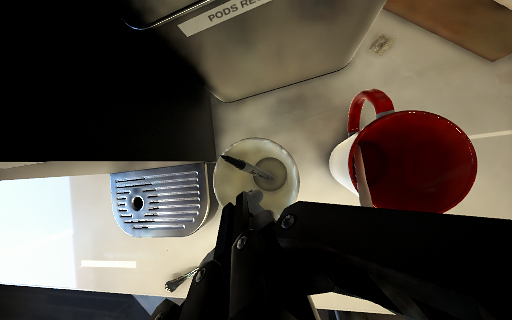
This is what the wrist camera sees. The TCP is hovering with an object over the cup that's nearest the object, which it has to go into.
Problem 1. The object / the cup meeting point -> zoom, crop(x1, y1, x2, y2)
crop(160, 90, 360, 290)
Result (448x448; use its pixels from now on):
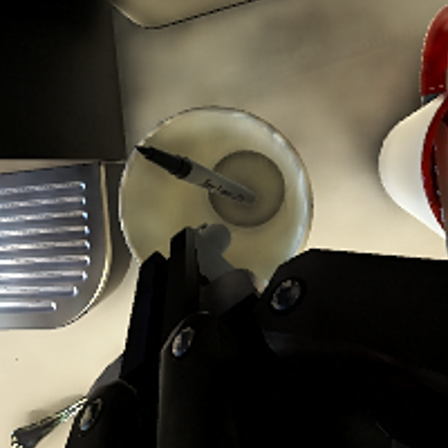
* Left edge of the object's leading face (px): (202, 237)

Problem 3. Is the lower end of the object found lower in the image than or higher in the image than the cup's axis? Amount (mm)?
11.4 mm lower

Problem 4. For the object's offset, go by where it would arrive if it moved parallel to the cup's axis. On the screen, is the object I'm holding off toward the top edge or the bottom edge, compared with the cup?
bottom
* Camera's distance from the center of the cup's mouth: 15.7 cm

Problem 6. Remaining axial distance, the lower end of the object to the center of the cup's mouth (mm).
Can't tell exactly from this far: roughly 10 to 26 mm. A closer look would help.
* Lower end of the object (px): (216, 238)
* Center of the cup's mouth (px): (209, 204)
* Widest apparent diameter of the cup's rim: 188 px
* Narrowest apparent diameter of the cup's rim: 181 px
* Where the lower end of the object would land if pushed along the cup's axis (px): (224, 231)
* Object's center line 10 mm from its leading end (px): (211, 243)

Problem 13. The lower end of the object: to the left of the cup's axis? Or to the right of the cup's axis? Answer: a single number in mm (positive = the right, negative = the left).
6.7

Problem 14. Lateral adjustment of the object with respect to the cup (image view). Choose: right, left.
Left
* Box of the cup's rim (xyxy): [123, 113, 306, 298]

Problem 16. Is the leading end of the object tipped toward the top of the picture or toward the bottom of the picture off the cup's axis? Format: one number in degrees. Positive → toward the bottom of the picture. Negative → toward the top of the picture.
2.9
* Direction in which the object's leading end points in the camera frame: [0.20, 0.06, 0.98]
